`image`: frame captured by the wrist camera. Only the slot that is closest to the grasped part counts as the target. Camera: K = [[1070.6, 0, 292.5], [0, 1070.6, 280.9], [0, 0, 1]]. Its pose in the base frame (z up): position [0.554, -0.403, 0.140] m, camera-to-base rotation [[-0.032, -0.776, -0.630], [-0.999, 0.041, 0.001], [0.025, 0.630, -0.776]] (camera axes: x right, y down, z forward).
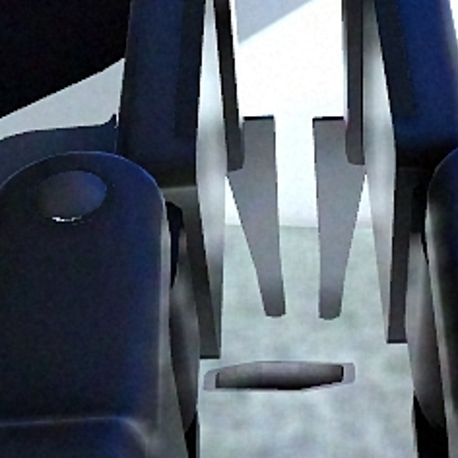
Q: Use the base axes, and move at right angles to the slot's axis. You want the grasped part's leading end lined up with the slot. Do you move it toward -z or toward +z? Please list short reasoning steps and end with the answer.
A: Move to the right ≈ -3.3 mm, along [0.00, -1.00, -0.01]
Move further from the camera ≈ 3.9 mm, along [0.00, 0.01, -1.00]
z: -3.3 × -0.01 + 3.9 × -1.0 = -3.9 mm
Answer: -z
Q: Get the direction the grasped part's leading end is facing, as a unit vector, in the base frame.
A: [-1.00, -0.01, 0.01]
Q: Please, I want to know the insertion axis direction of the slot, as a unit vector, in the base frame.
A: [-1.00, 0.00, 0.00]
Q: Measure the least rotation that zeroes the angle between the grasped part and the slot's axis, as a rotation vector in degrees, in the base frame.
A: [0, -1, 0]
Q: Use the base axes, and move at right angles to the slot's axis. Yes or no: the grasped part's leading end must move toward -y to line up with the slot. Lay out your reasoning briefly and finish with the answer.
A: Move to the right ≈ -3.3 mm, along [0.00, -1.00, -0.01]
Move further from the camera ≈ 3.9 mm, along [0.00, 0.01, -1.00]
y: -3.3 × -1.0 + 3.9 × 0.01 = 3.3 mm
Answer: No
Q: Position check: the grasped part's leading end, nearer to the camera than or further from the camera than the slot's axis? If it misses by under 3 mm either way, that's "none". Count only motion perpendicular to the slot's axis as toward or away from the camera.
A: Nearer
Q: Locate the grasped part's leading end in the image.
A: (302, 316)
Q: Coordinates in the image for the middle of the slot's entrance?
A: (279, 376)
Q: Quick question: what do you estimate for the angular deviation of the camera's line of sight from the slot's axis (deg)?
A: 46
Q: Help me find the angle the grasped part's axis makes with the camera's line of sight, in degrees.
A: 50
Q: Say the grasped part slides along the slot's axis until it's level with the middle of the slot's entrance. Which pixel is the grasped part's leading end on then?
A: (305, 395)
